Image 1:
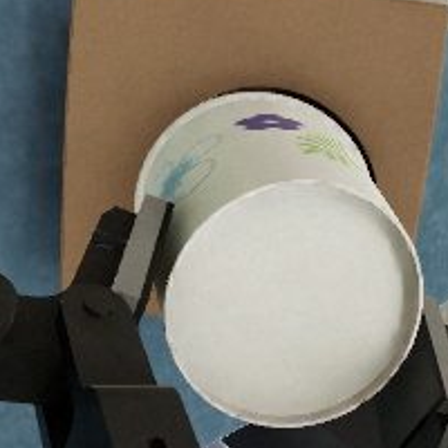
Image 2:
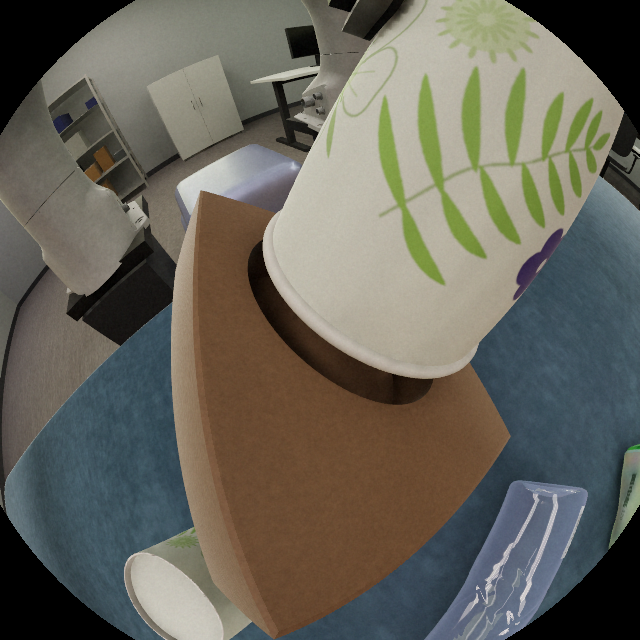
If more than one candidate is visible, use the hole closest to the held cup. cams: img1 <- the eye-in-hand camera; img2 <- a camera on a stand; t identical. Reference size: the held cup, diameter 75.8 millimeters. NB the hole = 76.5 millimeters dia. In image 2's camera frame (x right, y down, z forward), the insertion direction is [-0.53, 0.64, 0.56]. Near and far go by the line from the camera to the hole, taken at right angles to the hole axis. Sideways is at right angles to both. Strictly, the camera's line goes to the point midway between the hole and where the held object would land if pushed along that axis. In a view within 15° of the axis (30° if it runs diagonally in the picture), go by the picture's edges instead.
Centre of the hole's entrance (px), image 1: [263, 198]
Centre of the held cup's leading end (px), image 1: [254, 209]
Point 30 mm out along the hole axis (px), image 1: [246, 224]
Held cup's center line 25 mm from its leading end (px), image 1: [263, 230]
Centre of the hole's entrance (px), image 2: [355, 303]
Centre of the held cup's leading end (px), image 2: [384, 271]
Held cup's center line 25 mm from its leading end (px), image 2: [427, 206]
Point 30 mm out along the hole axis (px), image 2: [415, 235]
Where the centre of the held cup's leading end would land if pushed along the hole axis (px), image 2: [356, 303]
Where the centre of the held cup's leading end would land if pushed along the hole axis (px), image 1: [262, 197]
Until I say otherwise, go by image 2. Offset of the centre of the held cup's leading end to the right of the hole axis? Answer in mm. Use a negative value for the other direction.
0.3
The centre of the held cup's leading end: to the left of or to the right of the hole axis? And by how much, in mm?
0.3 mm right
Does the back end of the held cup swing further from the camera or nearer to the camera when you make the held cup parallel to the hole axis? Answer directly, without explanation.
Further
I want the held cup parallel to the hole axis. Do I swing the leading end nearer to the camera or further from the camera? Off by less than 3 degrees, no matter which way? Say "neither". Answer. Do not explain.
Nearer
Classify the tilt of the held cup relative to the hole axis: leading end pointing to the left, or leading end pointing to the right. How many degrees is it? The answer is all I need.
6 degrees right
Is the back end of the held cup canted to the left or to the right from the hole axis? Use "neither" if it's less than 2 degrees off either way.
Left
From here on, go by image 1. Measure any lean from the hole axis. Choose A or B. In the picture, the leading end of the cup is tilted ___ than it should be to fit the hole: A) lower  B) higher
A
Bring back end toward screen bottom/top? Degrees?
Toward screen bottom, 2°
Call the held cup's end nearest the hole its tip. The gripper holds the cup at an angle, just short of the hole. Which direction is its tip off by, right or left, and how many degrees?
Left, 16 degrees
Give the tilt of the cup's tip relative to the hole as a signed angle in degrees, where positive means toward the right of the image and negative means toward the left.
-16°
